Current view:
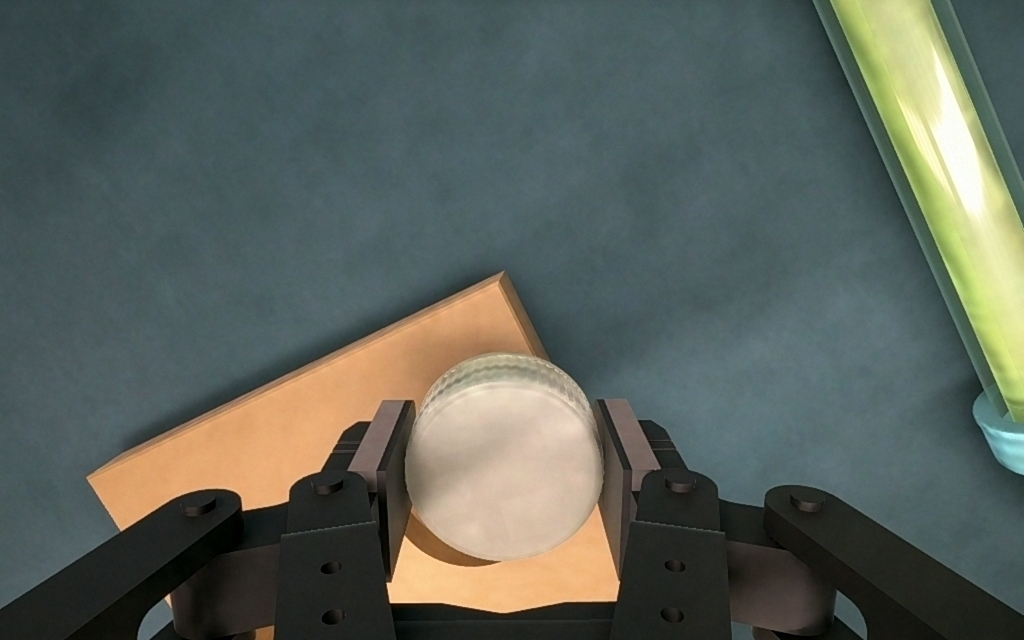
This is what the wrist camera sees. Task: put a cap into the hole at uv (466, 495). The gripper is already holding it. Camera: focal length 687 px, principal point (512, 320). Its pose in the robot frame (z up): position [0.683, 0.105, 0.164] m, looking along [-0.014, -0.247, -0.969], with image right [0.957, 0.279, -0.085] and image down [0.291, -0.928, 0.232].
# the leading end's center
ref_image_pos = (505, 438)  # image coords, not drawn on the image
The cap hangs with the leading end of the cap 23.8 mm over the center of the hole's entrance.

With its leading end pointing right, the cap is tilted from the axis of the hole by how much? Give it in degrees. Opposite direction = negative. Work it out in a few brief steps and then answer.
Leading end at (505, 438)
10 mm back along its center line: (504, 457)
If it were straight, that would be at (501, 457)
The difference has a component of 3.6 px right
At about 4.7 px/mm, that's 3.6 / 4.7 = 0.8 mm
Its tail end leans asin(0.8 / 10) = 5° that way, so its leading end points left
So: -5
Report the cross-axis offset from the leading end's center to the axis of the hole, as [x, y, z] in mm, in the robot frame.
[-4.8, -29.7, 0.0]
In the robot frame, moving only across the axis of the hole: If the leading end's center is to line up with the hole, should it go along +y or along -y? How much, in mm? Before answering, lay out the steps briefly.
Move right ≈ -5.5 mm, along [1.00, 0.02, 0.00]
Move to the far side ≈ 29.6 mm, along [0.02, -1.00, 0.00]
y: -5.5 × 0.02 + 29.6 × -1.0 = -29.7 mm
So: -y, 29.7 mm
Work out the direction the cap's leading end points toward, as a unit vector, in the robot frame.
[-0.08, -0.02, -1.00]
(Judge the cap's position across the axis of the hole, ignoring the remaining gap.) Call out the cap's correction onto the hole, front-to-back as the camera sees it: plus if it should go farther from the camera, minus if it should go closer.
+29.6 mm
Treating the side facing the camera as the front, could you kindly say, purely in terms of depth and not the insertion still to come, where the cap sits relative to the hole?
In front of it
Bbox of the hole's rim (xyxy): [387, 419, 547, 566]
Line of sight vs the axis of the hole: 29°
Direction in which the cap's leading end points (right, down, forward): [0.00, -0.23, 0.97]
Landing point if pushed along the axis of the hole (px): (514, 401)
